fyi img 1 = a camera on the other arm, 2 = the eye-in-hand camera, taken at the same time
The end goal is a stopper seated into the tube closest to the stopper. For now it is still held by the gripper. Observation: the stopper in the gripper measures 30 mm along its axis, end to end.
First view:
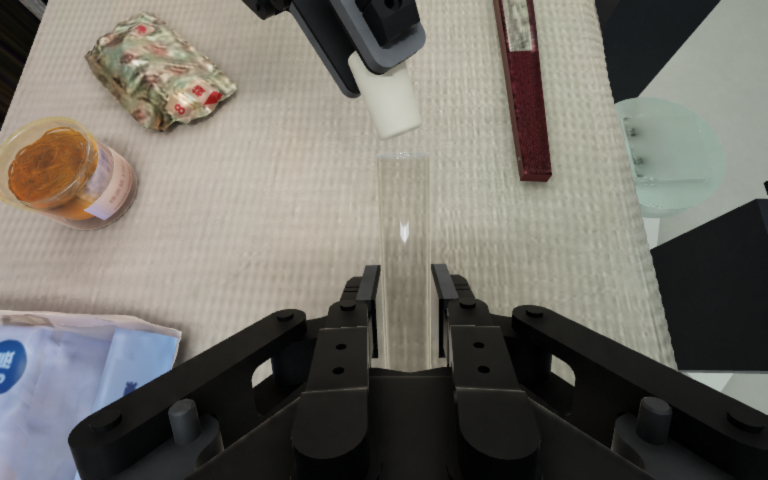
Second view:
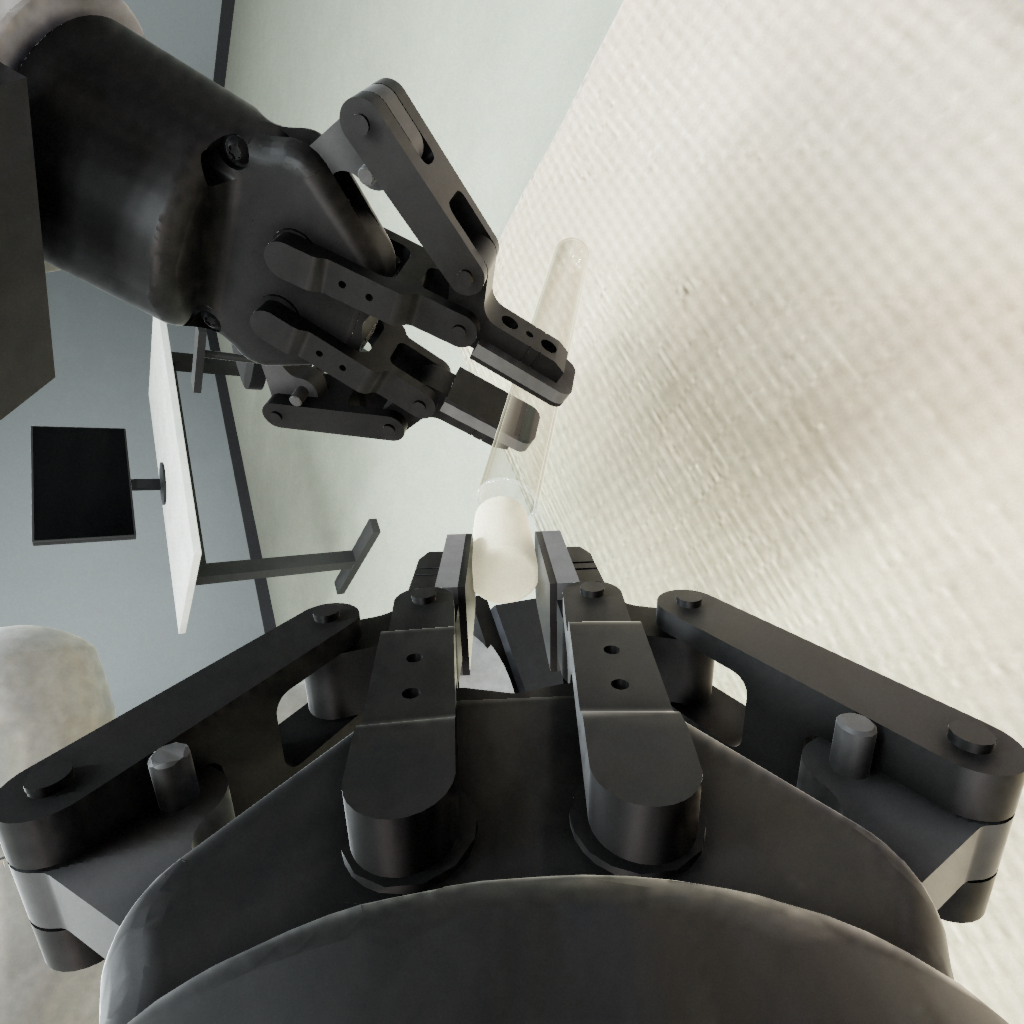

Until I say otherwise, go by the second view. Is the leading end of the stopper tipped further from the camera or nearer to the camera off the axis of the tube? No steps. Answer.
further
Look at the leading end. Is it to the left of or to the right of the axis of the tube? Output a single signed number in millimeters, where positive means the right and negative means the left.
-0.6
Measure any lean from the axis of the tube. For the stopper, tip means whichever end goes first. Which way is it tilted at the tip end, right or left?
left
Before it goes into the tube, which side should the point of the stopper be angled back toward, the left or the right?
It should be angled back toward the right.
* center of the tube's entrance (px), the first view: (402, 153)
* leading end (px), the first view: (401, 133)
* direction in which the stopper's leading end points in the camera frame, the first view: [0.34, 0.92, 0.18]
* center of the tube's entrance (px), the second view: (506, 502)
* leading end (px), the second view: (501, 517)
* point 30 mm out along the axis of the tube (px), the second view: (487, 576)
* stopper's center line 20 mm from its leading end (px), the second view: (502, 555)
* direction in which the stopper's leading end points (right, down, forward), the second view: [-0.04, -0.53, 0.84]
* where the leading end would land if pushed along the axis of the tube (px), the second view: (505, 501)
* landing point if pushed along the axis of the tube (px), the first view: (402, 153)
